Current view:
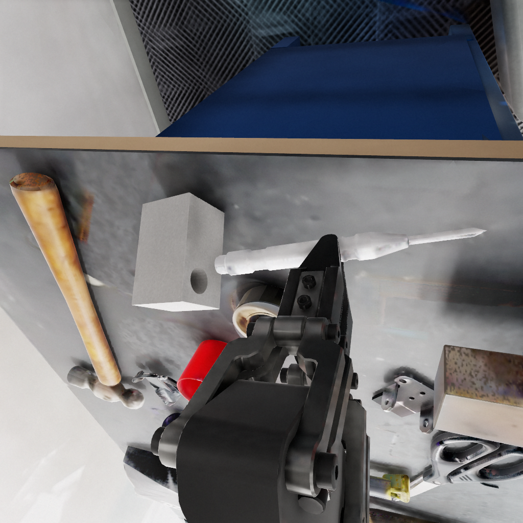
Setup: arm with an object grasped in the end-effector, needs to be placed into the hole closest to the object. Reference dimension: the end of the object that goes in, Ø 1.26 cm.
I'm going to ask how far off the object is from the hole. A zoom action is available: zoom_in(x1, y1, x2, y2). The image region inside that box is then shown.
zoom_in(160, 170, 320, 330)
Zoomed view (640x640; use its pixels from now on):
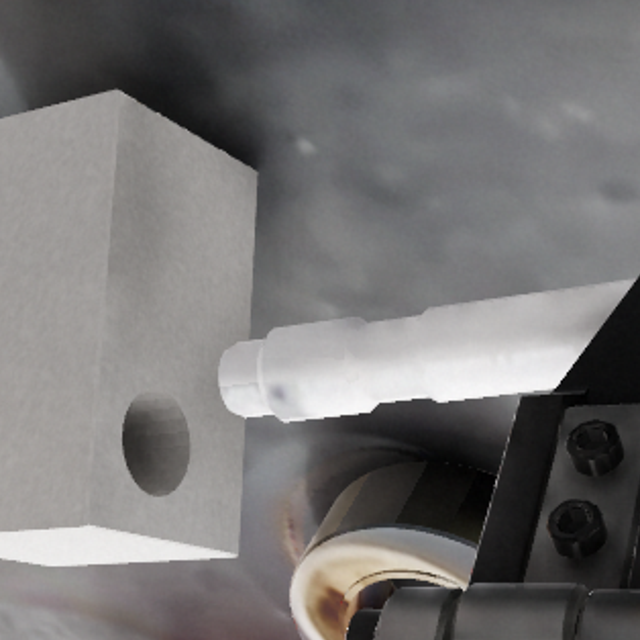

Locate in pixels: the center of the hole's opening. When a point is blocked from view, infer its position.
[157, 442]

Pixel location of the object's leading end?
[230, 381]

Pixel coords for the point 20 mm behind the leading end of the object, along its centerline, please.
[367, 363]

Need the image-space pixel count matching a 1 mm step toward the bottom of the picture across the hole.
7.1

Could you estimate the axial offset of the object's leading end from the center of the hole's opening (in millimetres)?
14.3

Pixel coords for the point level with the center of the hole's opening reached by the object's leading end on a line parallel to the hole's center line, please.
[148, 391]

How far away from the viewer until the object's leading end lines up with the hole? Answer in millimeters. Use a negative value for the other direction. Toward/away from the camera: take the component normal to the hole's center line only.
0.8

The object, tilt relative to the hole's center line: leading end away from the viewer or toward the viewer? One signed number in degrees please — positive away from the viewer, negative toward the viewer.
-10

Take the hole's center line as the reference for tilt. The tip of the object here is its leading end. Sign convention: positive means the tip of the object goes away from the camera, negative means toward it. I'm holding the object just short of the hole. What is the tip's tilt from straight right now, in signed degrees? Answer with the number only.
-10

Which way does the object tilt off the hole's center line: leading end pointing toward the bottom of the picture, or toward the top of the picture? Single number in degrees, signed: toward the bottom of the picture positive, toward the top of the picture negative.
1

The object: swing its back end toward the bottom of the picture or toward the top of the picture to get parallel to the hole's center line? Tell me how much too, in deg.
1 degree down
